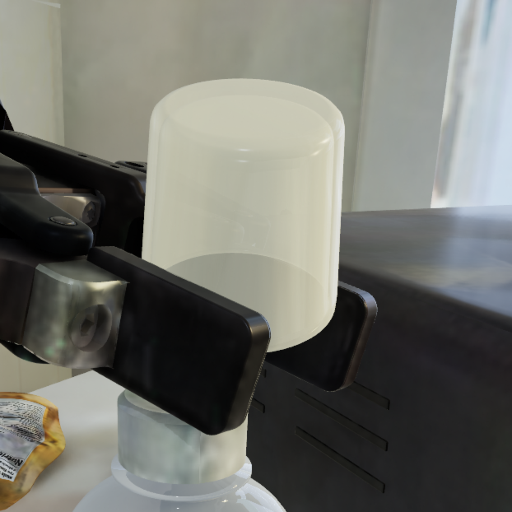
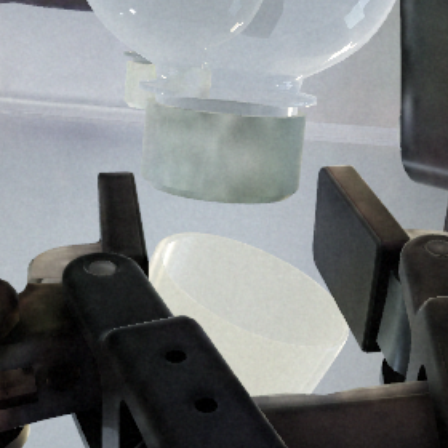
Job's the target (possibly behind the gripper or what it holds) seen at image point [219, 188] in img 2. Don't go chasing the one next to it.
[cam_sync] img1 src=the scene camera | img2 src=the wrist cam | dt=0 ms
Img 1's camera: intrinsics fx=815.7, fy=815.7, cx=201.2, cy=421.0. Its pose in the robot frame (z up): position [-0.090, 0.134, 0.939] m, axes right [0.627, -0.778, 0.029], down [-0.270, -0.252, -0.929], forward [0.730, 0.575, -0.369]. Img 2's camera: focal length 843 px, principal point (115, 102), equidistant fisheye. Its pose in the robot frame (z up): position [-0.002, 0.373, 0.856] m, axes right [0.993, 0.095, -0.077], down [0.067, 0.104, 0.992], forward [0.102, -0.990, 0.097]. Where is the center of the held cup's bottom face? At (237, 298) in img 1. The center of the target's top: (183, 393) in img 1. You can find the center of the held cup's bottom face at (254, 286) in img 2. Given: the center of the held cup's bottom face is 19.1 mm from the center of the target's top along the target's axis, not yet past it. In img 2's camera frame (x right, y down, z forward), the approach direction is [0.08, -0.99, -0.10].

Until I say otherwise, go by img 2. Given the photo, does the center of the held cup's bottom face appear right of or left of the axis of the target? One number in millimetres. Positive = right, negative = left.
8

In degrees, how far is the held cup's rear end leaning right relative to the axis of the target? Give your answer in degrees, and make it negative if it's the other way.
-18

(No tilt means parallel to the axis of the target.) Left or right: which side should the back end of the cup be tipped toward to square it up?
Right

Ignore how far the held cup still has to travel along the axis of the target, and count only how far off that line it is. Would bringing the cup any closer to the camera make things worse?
No

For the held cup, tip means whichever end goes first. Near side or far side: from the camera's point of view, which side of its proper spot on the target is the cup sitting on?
Far side

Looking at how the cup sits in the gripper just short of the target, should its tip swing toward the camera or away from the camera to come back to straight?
Its tip should swing 7° away from the camera.
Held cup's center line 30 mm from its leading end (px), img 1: (245, 154)
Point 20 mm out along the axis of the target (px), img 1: (185, 297)
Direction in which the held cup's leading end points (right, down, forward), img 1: [-0.02, 0.76, 0.65]
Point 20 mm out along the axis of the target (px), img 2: (207, 299)
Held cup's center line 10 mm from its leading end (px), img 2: (233, 329)
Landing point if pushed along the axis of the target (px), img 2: (266, 184)
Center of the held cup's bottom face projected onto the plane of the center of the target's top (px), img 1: (233, 387)
